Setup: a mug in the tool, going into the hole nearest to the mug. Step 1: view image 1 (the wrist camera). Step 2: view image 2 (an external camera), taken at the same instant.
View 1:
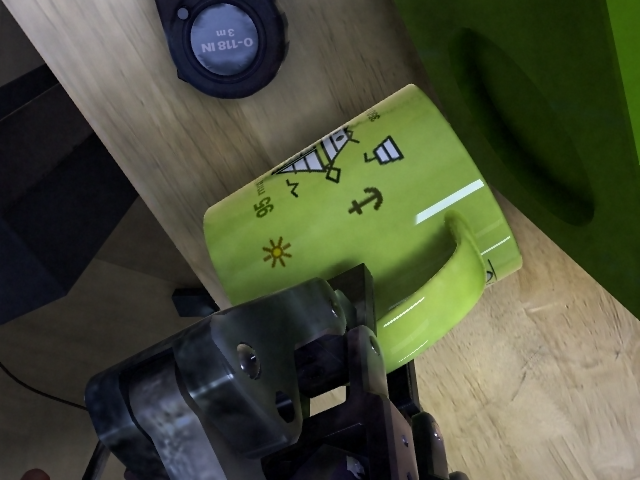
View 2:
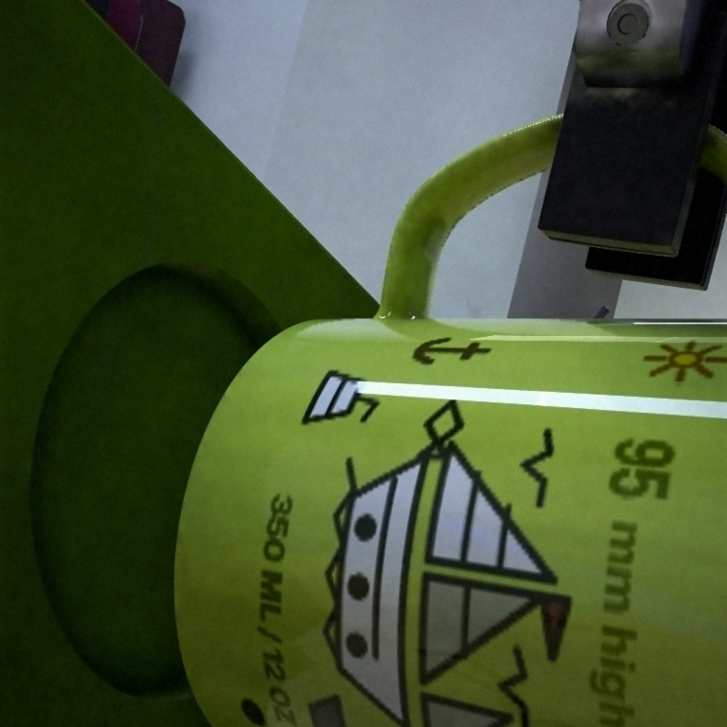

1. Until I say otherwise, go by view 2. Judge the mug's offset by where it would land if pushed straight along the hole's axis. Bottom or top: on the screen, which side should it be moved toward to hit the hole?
top
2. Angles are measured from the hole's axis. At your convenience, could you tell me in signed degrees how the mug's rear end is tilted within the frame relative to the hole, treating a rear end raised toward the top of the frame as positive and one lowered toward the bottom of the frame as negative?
-5°
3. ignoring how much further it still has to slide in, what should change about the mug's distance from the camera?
make it closer
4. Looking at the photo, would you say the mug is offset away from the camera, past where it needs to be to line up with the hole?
Yes
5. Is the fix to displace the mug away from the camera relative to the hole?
No
